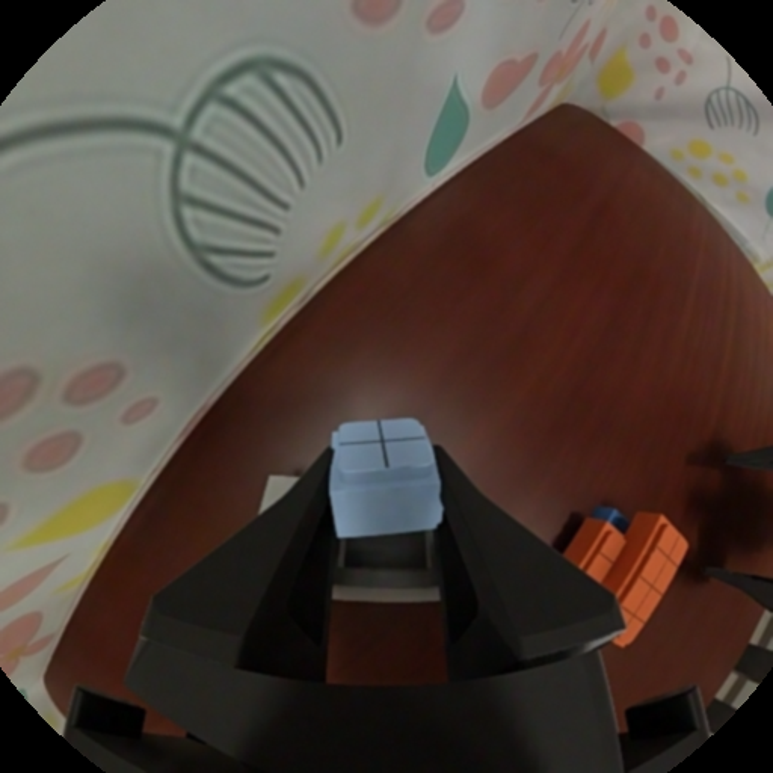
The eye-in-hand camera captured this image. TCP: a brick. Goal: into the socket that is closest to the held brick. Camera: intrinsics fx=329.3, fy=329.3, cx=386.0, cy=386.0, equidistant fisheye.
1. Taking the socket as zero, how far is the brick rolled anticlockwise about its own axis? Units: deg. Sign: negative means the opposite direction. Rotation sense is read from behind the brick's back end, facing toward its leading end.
8

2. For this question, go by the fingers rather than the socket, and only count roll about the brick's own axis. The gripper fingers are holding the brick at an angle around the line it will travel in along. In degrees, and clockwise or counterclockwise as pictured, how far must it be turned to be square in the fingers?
6 degrees, clockwise

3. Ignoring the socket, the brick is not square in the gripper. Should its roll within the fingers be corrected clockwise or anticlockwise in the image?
Clockwise

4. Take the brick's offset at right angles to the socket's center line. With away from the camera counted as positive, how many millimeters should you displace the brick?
-2.9 mm

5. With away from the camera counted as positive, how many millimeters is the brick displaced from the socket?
2.9 mm

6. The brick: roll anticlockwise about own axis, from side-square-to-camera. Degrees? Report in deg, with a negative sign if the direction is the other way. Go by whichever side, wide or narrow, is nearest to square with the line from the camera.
5

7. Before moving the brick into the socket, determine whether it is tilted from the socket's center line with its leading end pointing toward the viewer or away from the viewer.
Toward

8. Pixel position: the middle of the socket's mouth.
x=385, y=528

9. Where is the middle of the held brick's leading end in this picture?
x=384, y=499

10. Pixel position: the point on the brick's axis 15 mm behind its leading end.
x=383, y=465

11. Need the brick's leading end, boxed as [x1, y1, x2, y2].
[337, 467, 441, 538]

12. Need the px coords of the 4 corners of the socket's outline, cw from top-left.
x=345, y=492, x=426, y=493, x=431, y=568, x=337, y=566

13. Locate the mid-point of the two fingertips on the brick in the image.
x=384, y=459

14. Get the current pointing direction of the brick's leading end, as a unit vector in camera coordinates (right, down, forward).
[0.02, 0.91, 0.40]

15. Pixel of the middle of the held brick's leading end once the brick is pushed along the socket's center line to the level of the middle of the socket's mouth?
x=384, y=522

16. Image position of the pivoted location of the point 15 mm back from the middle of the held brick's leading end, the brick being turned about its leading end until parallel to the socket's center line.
x=383, y=474
